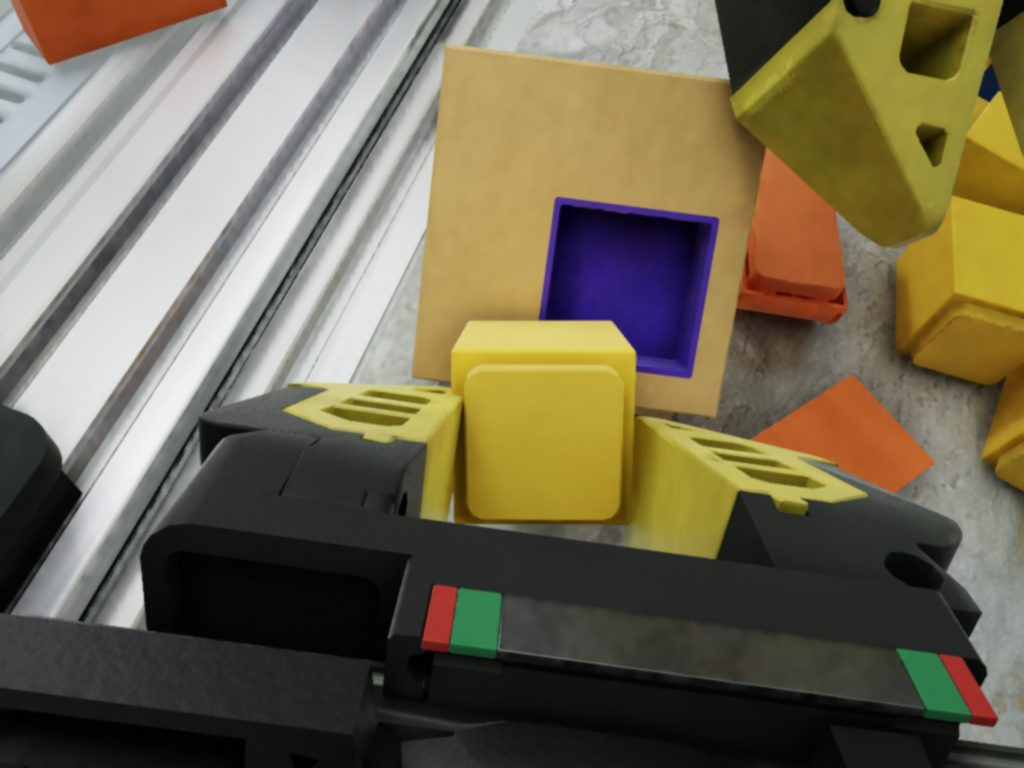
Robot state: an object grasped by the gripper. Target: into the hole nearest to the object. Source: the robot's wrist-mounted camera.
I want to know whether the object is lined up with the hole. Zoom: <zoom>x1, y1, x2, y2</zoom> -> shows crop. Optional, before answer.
<zoom>290, 90, 810, 610</zoom>
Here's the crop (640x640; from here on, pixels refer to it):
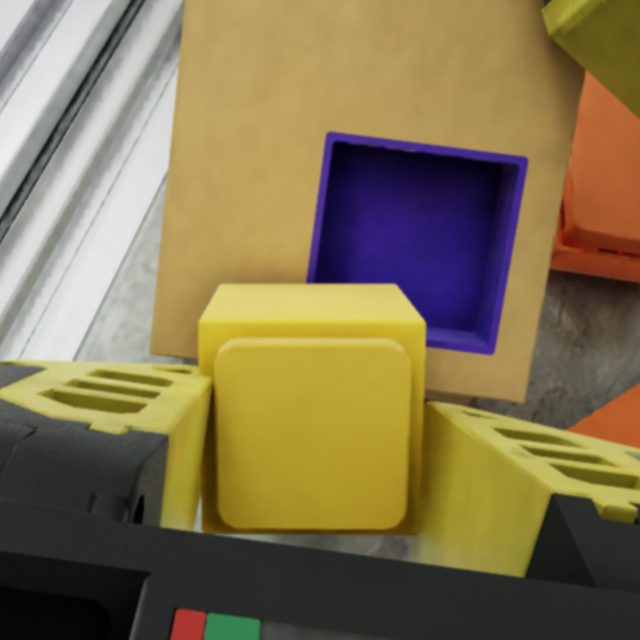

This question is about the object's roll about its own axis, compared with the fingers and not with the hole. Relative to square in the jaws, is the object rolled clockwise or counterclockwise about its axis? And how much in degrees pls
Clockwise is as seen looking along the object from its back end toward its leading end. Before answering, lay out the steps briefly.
Across its leading end, its midline runs from (219, 371) to (395, 371)
Square in the fingers, that would run from (220, 358) to (394, 384)
So it's rolled about 8° counterclockwise
Answer: 8 degrees counterclockwise

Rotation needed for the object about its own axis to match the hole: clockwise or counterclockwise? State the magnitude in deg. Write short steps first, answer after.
Across its leading end, its midline runs from (219, 371) to (395, 371)
Matched to the hole, that would run from (220, 360) to (394, 382)
So it's rolled about 7° counterclockwise
Answer: 7 degrees clockwise

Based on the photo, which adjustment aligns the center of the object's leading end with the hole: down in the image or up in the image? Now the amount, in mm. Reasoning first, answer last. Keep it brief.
Leading end at (307, 371), hole at (411, 245)
Gap along the axis ≈ 2.7 mm
Pushed straight in, it lands at (307, 368)
Its miss has a component of 123.2 px down in the image
Scale that way ≈ 5.5 px/mm
Offset = 123.2 / 5.5 = 22.4 mm
Answer: 22.4 mm up

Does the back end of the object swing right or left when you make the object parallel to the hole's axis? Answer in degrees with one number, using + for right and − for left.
-1

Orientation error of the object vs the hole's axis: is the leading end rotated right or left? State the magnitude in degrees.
1 degree left
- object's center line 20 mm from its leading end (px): (309, 398)
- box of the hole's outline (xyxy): [308, 140, 519, 347]
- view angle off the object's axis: 13 degrees
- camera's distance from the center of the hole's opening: 17.7 cm
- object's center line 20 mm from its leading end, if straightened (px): (307, 398)
